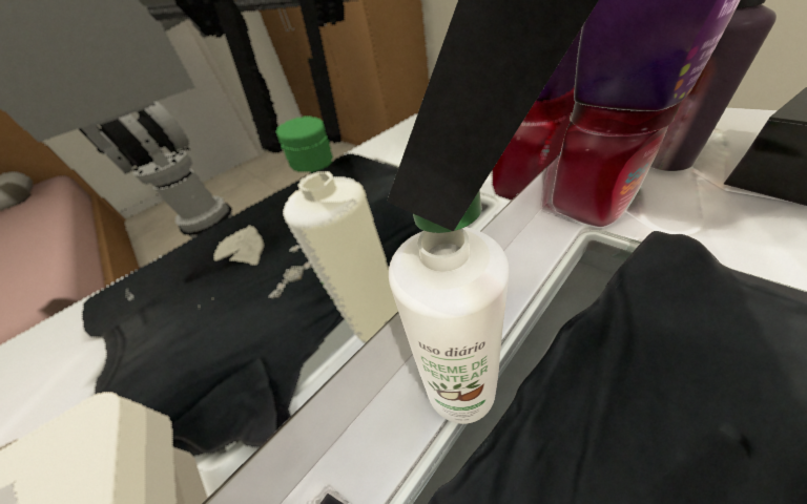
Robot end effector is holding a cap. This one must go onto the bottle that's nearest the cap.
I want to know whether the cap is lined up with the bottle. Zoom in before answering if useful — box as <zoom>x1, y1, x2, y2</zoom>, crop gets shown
<zoom>400, 160, 530, 290</zoom>
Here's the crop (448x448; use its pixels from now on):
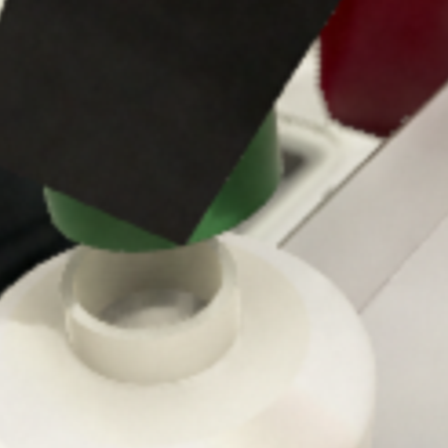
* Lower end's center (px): (163, 186)
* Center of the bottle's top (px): (146, 276)
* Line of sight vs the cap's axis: 59.6 degrees
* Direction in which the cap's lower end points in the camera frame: [0.26, 0.77, 0.58]
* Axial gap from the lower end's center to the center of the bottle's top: 14.5 mm
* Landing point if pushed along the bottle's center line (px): (170, 264)
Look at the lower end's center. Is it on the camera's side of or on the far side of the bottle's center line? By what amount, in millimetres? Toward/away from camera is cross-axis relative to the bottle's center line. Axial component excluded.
Far side, 2.1 mm
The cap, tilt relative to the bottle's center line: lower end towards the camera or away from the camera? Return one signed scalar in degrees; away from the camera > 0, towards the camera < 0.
-6.5
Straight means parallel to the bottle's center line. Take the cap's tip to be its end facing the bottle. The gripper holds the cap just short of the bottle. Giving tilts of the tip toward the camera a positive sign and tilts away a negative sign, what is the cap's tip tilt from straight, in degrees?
+6.5°
